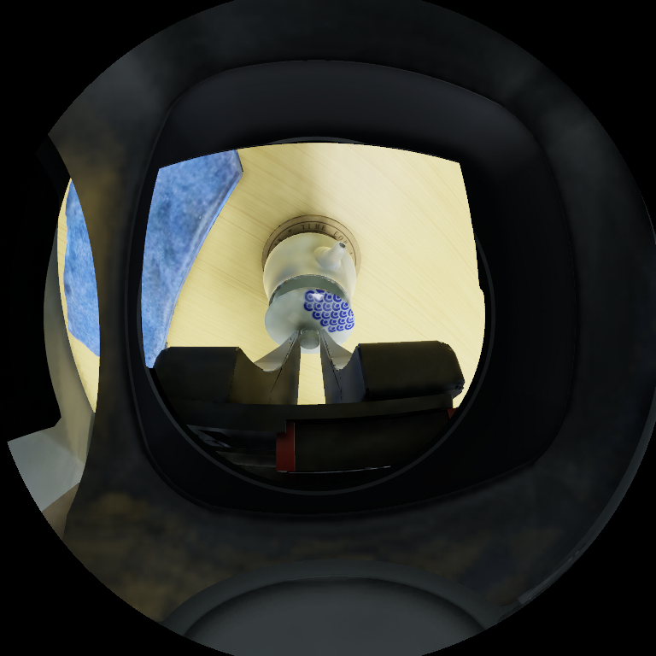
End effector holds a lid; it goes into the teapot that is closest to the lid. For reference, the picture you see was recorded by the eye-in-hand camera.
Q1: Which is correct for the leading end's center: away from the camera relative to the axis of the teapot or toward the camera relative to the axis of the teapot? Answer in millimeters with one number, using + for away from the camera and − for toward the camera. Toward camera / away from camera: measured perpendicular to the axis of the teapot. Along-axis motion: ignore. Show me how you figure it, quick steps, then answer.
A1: Leading end at [309, 314], teapot at [309, 311]
Gap along the axis ≈ 3.8 mm
Pushed straight in, it lands at [309, 311]
Its miss has a component of 0.0 px away from the camera
Scale that way ≈ 1.07 px/mm
Offset = 0.0 / 1.07 = 0.0 mm
So: 0.0
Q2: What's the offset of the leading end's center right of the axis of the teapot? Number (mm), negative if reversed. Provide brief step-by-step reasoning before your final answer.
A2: Leading end at [309, 314], teapot at [309, 311]
Gap along the axis ≈ 3.8 mm
Pushed straight in, it lands at [309, 311]
Its miss has a component of 0.2 px left
Scale that way ≈ 1.34 px/mm
Offset = 0.2 / 1.34 = 0.1 mm
So: -0.1
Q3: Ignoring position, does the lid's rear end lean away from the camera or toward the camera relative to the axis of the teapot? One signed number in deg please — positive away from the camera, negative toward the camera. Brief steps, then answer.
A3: Leading end at [309, 314]
20 mm back along its center line: [309, 334]
If it were straight, that would be at [309, 333]
The difference has a component of 2.0 px away from the camera
At about 1.1 px/mm, that's 2.0 / 1.1 = 1.8 mm
Its rear end leans asin(1.8 / 20) = 5° that way, so its leading end points toward the camera
So: +5
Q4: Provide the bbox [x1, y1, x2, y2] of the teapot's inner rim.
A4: [271, 277, 348, 339]
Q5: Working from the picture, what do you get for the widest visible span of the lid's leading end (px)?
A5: 70
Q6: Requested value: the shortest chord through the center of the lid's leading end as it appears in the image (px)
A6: 52
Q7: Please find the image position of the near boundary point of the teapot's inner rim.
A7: [309, 276]
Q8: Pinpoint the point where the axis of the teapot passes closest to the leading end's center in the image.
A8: [309, 314]
